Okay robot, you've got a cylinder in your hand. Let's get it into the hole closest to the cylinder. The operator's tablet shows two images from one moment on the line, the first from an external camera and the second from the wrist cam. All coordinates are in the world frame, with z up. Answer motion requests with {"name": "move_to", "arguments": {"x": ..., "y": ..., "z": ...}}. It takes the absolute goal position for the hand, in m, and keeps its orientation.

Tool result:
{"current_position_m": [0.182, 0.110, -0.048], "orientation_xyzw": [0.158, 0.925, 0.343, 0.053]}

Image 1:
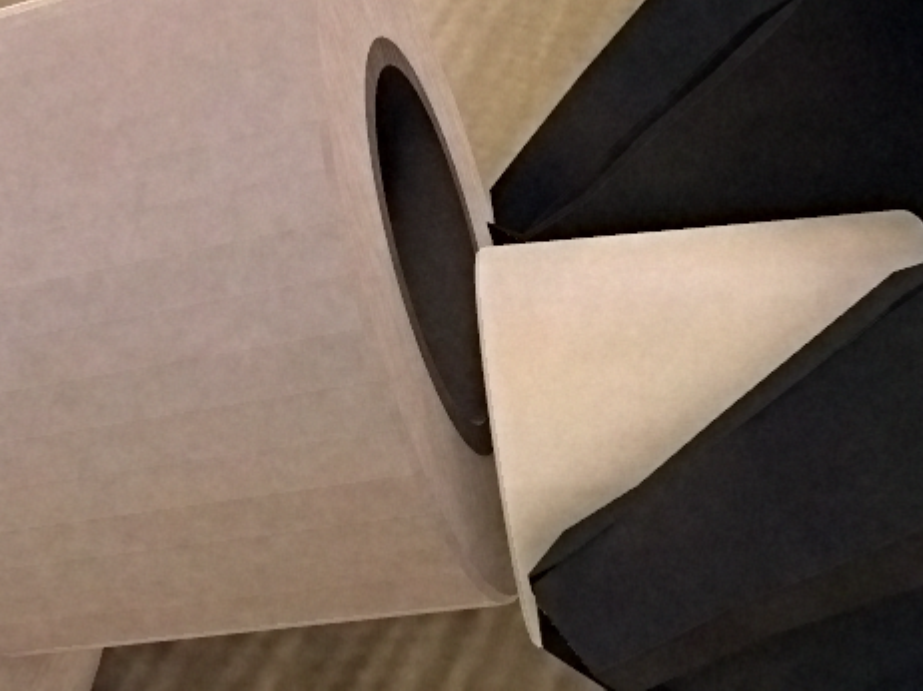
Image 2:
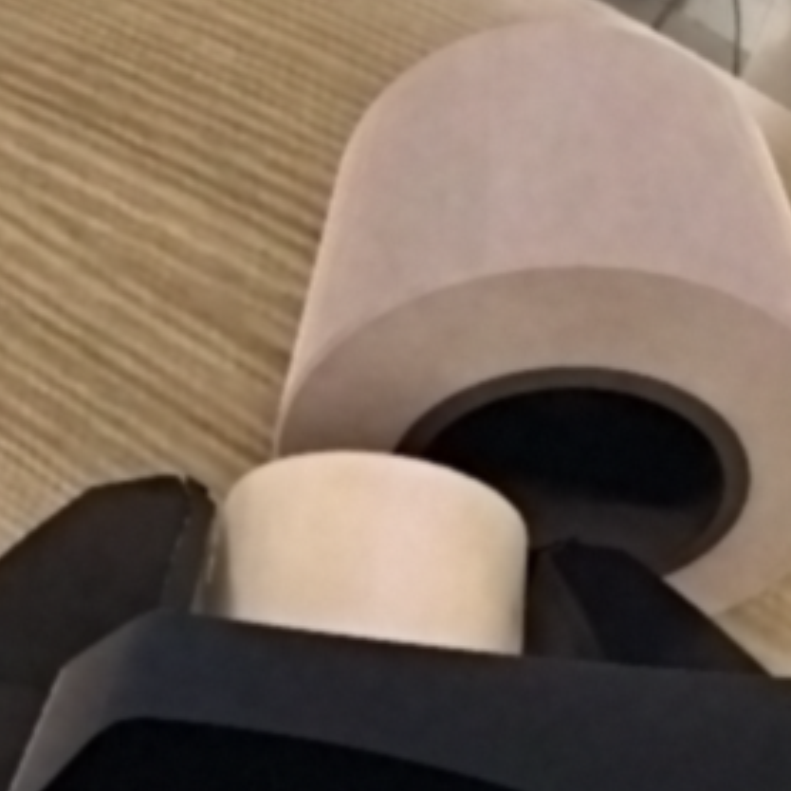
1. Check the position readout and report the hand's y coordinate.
0.110
